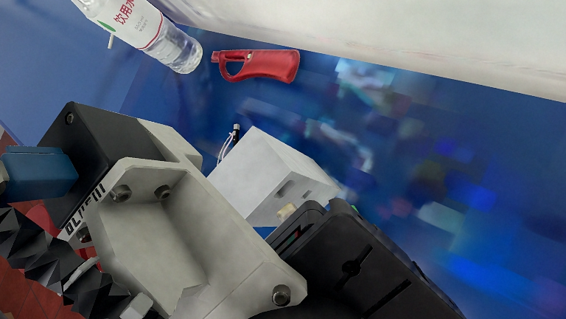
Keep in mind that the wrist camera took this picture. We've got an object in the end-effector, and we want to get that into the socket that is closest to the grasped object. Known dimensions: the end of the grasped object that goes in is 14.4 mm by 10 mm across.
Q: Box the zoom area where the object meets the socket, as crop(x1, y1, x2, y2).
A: crop(240, 140, 340, 240)
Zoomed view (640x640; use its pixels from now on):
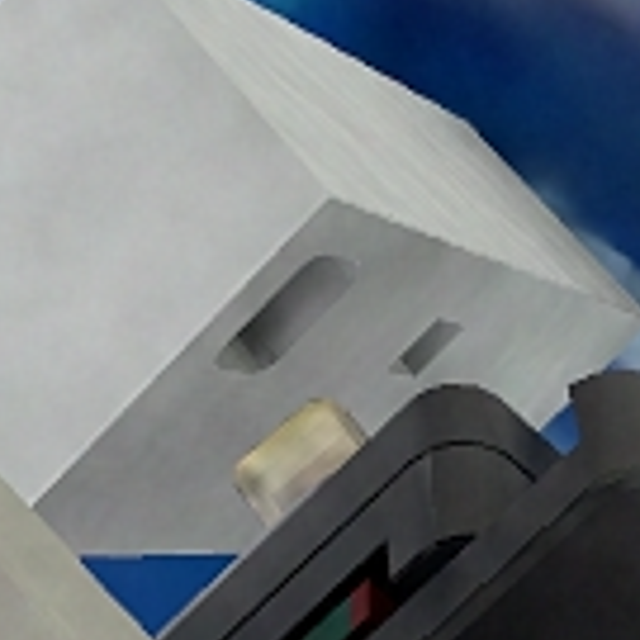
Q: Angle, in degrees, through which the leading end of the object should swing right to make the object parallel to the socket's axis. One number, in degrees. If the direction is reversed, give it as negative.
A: -1
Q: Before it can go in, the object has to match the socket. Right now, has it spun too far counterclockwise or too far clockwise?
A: clockwise
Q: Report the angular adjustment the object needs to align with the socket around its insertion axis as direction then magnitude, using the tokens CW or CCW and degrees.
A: CCW 10
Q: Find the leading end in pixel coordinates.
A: [282, 435]
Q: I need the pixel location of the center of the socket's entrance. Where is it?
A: [289, 315]
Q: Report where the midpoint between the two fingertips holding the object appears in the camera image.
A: [385, 560]
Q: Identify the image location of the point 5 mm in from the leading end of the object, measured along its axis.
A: [308, 470]
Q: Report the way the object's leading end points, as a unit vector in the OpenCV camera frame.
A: [-0.57, -0.69, 0.45]
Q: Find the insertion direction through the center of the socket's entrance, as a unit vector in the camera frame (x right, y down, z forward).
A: [-0.58, -0.67, 0.46]
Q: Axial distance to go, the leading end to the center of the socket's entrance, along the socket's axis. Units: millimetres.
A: 11.3 mm
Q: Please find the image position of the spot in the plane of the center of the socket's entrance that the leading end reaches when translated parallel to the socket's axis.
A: [224, 361]
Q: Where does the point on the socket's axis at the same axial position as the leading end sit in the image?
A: [347, 387]
